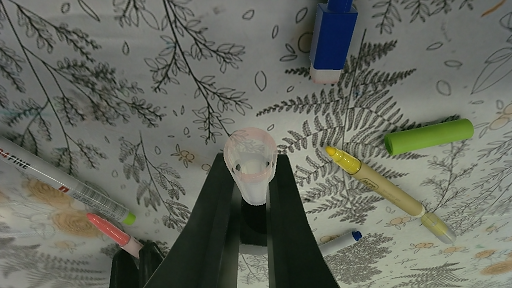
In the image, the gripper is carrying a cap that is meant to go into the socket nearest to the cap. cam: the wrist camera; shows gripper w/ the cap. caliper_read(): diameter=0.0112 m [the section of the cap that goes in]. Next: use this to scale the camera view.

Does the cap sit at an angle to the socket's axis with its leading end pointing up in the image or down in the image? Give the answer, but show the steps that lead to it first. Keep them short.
Leading end at (256, 189)
30 mm back along its center line: (252, 166)
If it were straight, that would be at (277, 157)
The difference has a component of 9.1 px down in the image
At about 3.72 px/mm, that's 9.1 / 3.72 = 2.4 mm
Its back end leans asin(2.4 / 30) = 5° that way, so its leading end points up in the image
Answer: up

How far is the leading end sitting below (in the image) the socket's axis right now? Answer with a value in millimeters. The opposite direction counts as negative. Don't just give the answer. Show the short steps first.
Leading end at (256, 189), socket at (265, 209)
Gap along the axis ≈ 1.5 mm
Pushed straight in, it lands at (255, 190)
Its miss has a component of 18.2 px up in the image
Scale that way ≈ 2.82 px/mm
Offset = 18.2 / 2.82 = 6.5 mm
Answer: -6.5

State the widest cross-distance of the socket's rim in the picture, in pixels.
48

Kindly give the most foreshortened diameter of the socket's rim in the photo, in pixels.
45

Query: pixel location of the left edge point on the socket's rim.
(242, 208)

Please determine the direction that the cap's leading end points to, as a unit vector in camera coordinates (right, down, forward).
[0.03, 0.35, 0.94]

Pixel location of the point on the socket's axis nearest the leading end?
(266, 208)

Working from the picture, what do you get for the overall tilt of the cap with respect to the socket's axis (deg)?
13
